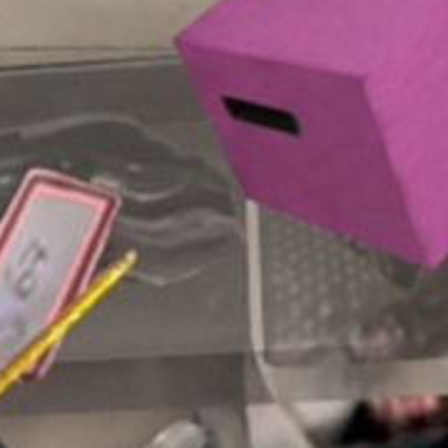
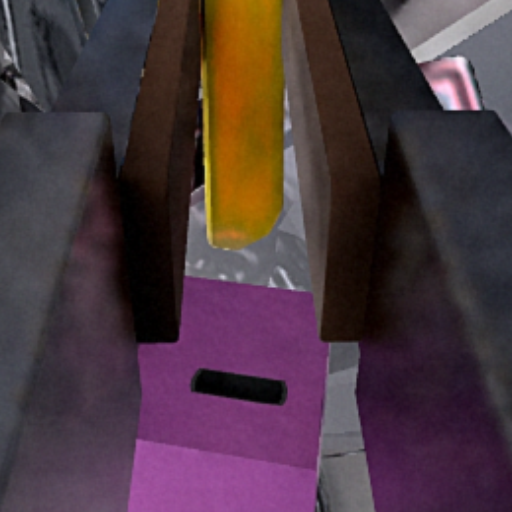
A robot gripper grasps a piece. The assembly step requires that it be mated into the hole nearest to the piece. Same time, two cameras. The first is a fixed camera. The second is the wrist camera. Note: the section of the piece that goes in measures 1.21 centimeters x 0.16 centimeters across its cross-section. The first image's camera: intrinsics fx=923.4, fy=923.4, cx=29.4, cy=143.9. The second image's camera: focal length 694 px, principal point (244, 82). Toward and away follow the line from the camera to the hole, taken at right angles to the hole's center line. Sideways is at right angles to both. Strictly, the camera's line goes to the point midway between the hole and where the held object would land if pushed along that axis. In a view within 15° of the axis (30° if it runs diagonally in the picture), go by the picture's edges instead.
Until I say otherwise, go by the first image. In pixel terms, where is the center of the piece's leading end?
(132, 253)
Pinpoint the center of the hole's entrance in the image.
(259, 115)
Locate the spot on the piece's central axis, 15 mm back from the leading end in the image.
(58, 323)
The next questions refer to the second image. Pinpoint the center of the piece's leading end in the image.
(244, 247)
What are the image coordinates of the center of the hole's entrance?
(238, 386)
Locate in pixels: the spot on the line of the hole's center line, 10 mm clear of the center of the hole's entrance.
(237, 348)
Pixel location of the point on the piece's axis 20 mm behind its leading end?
(243, 138)
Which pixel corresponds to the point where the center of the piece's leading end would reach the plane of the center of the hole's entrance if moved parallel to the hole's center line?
(247, 366)
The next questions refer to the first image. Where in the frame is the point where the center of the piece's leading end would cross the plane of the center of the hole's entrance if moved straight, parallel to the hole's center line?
(264, 134)
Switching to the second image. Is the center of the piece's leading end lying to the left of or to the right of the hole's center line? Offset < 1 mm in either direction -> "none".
right
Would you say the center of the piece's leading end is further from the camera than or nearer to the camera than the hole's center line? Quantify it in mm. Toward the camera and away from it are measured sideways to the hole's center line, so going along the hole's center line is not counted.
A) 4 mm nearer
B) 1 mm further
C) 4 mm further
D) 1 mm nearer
C
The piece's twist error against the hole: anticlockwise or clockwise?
The twist error is anticlockwise.
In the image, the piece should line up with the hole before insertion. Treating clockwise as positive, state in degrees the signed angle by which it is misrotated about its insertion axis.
-34°
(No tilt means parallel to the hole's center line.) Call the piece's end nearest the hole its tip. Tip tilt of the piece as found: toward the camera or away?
As found, the tip is tilted 2° toward the camera.
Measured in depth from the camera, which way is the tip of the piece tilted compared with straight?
Toward the camera
